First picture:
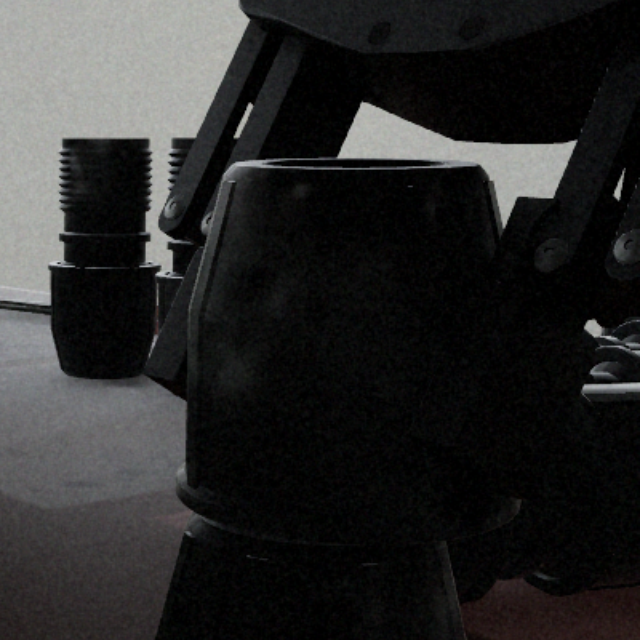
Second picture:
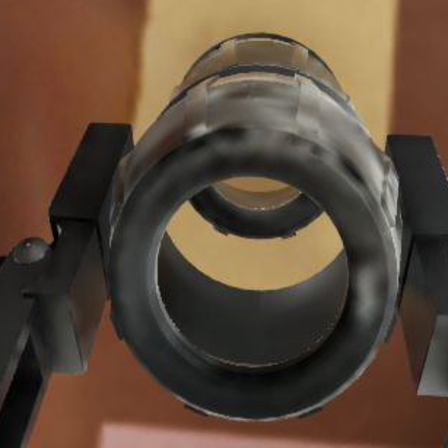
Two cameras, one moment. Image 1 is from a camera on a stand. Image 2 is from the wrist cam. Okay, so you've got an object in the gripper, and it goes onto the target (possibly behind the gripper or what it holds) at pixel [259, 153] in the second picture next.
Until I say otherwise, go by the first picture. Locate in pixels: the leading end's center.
(343, 495)

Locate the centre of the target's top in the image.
(313, 514)

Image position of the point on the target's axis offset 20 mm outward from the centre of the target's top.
(318, 370)

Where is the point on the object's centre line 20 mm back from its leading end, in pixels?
(347, 354)

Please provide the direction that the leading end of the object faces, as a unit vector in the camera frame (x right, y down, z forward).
[0.01, 0.98, 0.18]

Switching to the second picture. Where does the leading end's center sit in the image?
(258, 185)

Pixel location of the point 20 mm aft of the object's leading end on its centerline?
(256, 214)

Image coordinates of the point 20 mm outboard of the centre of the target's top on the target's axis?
(259, 179)

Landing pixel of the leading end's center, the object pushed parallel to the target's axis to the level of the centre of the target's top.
(258, 182)

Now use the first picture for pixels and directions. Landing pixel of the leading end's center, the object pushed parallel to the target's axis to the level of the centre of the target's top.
(343, 508)

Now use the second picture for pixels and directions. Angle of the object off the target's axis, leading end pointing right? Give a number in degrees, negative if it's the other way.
1

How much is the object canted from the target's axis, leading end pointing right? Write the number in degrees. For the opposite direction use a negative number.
1

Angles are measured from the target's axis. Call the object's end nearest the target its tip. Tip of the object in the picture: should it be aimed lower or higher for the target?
higher

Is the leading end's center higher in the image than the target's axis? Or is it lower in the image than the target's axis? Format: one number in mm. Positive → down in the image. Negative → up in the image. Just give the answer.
5.7

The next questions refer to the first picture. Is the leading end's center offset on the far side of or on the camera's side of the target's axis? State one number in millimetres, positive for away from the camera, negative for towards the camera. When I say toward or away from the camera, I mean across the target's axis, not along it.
4.1

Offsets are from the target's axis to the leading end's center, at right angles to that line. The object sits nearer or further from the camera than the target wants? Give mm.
Further, 4.1 mm.
